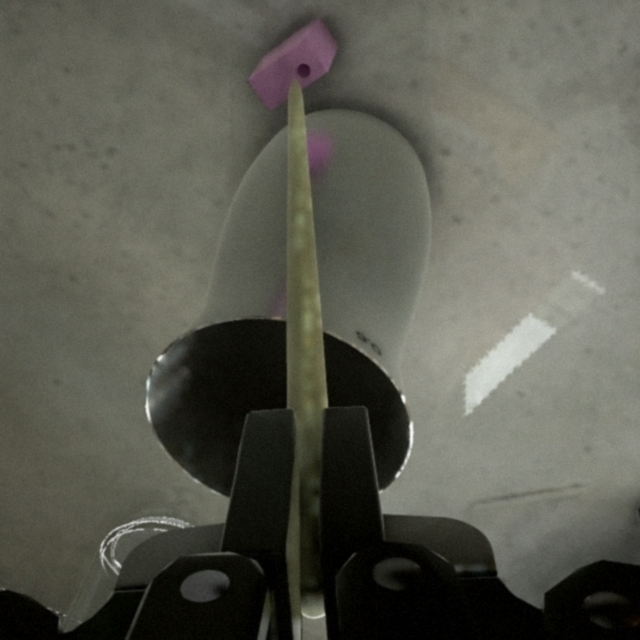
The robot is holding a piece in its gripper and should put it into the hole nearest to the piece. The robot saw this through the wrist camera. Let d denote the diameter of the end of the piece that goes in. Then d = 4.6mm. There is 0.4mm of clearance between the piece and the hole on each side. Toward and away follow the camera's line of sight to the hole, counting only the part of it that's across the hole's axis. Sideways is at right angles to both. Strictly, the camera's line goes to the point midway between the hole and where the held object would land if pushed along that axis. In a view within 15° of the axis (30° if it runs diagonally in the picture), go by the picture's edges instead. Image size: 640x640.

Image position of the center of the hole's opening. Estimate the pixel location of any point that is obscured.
[303, 70]
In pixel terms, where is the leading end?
[294, 82]
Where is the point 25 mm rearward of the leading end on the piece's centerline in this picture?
[295, 103]
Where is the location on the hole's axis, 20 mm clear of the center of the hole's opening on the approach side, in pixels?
[294, 88]
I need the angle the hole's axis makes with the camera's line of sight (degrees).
20
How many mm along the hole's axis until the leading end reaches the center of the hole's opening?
6.1 mm
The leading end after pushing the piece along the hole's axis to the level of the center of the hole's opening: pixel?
[297, 76]
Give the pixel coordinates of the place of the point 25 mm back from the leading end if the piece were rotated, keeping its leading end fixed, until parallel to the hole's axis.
[282, 105]
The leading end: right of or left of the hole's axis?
left
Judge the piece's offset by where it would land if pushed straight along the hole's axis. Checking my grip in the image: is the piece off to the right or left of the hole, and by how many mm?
Left, 1.0 mm
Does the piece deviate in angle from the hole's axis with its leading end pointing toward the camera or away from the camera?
away
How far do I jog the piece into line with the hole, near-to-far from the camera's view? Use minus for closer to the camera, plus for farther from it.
-3.3 mm
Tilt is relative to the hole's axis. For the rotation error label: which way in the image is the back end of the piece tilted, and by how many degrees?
Right, 9°
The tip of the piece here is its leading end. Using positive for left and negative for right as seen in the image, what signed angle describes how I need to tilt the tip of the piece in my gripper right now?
-9°
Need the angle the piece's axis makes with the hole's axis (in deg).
11
